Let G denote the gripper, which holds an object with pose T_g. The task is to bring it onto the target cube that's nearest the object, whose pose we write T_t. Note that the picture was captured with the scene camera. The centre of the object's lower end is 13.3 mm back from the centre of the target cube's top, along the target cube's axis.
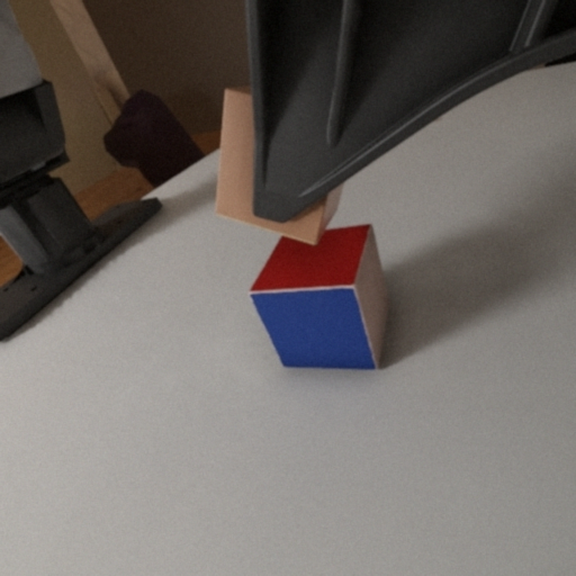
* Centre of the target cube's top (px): [312, 256]
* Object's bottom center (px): [281, 214]
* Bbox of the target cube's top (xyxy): [246, 222, 373, 293]
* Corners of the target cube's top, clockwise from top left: [280, 234], [373, 222], [355, 286], [246, 293]
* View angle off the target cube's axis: 60°
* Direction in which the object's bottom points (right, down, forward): [-0.18, 0.83, 0.54]
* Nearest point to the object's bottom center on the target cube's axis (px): [302, 225]
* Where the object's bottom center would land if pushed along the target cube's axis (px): [291, 242]

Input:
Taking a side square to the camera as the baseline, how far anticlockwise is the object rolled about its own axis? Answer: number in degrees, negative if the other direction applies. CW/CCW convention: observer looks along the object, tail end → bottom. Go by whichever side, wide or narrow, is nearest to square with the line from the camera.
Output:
-14

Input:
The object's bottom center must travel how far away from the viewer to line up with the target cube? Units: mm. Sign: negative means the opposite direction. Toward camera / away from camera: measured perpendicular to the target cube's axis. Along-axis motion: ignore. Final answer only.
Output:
-16

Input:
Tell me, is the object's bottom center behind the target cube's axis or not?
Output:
Yes
